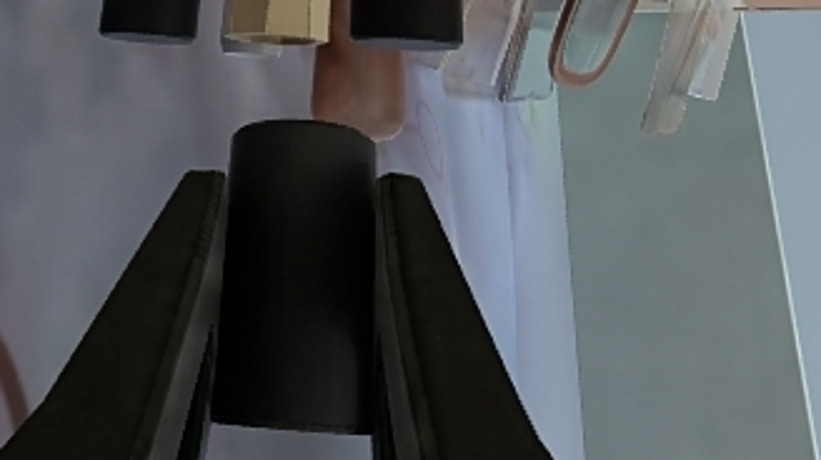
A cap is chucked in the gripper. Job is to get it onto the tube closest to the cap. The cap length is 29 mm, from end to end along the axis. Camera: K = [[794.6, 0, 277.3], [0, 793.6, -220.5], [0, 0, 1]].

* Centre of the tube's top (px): (275, 39)
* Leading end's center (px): (303, 138)
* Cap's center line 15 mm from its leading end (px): (298, 274)
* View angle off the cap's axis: 76°
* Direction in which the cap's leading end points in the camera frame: [0.06, -0.78, 0.62]
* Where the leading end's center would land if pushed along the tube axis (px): (308, 42)

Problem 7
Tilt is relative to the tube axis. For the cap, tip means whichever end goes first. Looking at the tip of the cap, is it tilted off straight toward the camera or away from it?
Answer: Away

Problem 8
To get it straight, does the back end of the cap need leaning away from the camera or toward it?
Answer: Away from the camera

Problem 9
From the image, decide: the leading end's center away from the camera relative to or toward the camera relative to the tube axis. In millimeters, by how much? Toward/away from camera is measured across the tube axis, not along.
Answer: Can't tell exactly from this view: somewhere between 2 mm toward and 11 mm away. A closer look or another angle would help.
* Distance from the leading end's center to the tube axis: 4 mm
